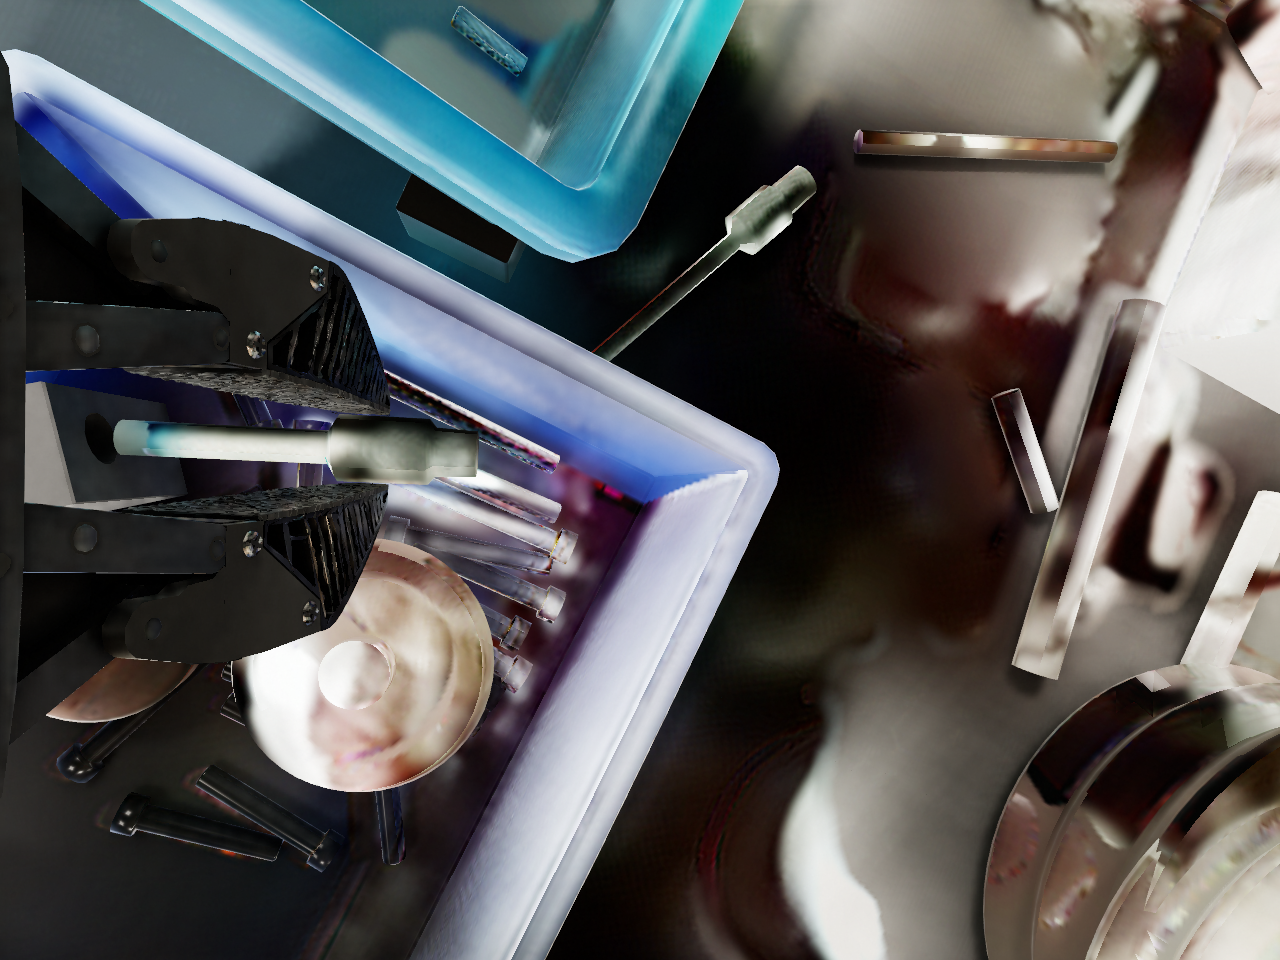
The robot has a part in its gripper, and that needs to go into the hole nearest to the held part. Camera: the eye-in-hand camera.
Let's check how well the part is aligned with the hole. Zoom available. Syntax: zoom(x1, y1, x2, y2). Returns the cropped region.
zoom(40, 320, 280, 560)
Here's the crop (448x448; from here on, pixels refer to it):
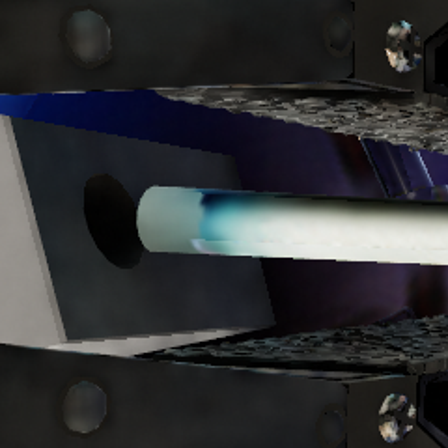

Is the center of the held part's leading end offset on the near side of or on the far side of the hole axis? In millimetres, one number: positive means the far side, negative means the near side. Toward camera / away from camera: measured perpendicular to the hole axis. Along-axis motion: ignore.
+2

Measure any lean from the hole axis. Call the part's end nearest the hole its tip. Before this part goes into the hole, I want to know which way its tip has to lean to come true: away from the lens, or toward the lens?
Toward the lens

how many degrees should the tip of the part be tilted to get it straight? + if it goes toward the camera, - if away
+2°
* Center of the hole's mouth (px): (114, 221)
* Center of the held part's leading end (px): (155, 219)
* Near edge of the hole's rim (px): (86, 226)
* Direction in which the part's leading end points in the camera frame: [-0.99, -0.04, -0.16]
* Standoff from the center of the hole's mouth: 4 mm
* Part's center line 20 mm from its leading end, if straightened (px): (310, 189)
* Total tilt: 15°
